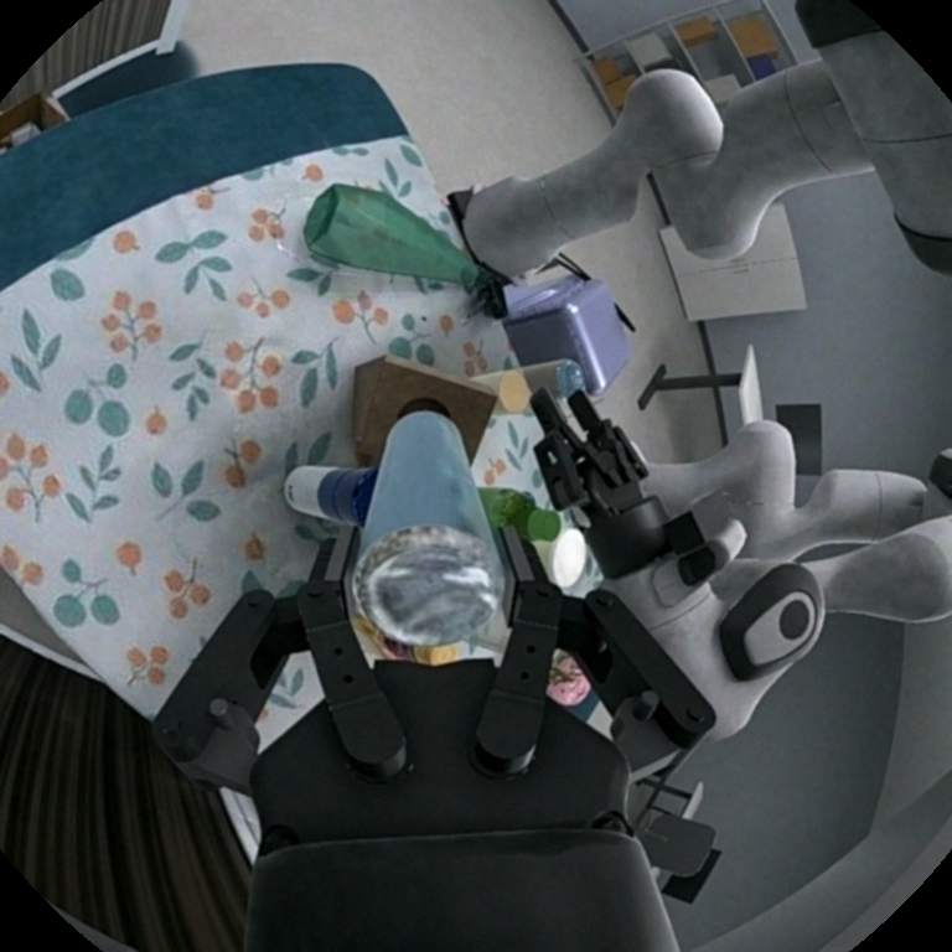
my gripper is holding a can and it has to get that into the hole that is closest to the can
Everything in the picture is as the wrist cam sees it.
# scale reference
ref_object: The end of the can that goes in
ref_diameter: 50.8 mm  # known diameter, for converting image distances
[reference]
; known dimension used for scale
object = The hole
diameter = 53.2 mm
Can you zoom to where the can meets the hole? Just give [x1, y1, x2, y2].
[180, 290, 620, 730]
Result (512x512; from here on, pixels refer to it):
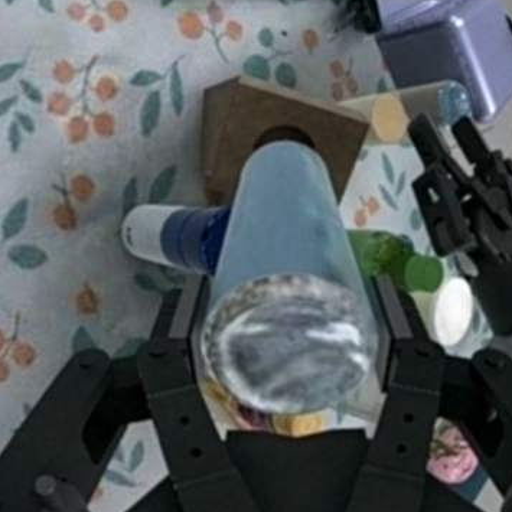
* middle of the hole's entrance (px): (283, 156)
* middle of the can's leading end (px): (284, 183)
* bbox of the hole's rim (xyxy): [251, 124, 316, 186]
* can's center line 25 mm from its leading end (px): (285, 200)
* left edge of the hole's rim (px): (251, 157)
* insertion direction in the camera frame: [-0.13, -0.41, 0.90]
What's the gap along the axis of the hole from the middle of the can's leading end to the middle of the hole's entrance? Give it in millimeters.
Hard to tell from this far: probably 110 to 150 mm. A closer look would settle it.
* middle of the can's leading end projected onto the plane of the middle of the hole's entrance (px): (283, 132)
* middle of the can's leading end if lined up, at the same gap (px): (286, 216)
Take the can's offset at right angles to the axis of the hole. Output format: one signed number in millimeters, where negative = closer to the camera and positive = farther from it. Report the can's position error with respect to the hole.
-20.5
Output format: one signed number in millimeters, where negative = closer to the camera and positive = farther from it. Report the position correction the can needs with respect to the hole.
20.5
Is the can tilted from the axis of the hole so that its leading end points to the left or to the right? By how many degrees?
0 degrees
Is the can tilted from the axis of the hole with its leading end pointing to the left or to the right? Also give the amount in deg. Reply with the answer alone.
0 degrees
